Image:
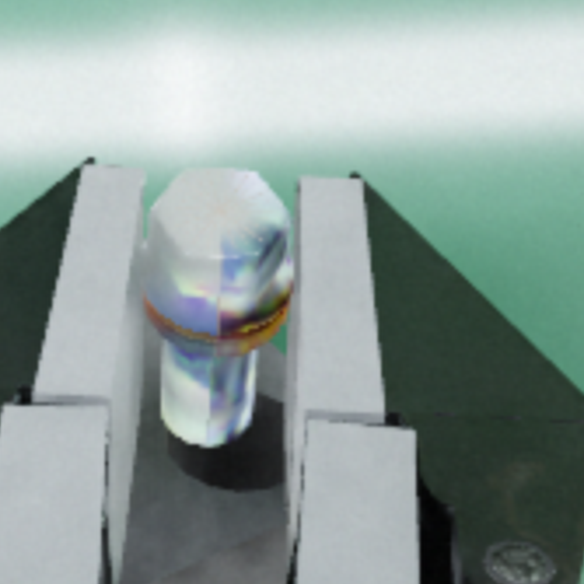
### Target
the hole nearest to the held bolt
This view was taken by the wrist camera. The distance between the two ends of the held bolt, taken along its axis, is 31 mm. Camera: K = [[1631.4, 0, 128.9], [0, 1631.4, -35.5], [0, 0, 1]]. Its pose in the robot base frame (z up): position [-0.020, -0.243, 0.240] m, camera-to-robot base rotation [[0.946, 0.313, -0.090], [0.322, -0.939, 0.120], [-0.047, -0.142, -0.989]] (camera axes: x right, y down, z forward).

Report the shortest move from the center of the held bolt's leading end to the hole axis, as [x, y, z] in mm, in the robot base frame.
[3.6, -0.1, 1.5]

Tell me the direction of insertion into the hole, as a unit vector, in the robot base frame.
[0.21, -0.81, -0.55]

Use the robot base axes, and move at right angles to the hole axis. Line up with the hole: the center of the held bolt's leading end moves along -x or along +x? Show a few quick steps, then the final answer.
Move right ≈ 3.5 mm, along [0.97, 0.24, 0.02]
Move to the far side ≈ -1.7 mm, along [-0.12, 0.54, -0.83]
x: 3.5 × 0.97 + -1.7 × -0.12 = 3.6 mm
Final answer: +x

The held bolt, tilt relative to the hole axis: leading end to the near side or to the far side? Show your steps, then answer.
If it were straight, the held bolt would be seen about 49° from end-on
It's seen about 37° from end-on
Its rear end leans 49 - 37 = 12° to the near side, so its leading end points to the far side
Final answer: far side

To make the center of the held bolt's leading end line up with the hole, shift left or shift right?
right

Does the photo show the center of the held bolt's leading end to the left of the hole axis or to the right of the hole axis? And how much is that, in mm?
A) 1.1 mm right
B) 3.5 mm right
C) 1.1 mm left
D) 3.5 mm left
D

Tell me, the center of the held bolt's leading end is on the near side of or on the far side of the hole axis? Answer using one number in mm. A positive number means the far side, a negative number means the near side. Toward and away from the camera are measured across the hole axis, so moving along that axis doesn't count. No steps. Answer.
1.7

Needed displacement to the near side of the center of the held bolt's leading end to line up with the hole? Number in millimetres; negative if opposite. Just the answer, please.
1.7
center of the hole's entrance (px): (238, 438)
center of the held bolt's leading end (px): (206, 412)
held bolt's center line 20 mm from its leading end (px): (215, 286)
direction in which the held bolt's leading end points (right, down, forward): [-0.01, 0.78, 0.62]
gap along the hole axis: 1.5 mm
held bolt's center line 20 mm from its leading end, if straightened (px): (216, 256)
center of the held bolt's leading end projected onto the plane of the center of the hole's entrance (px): (205, 423)
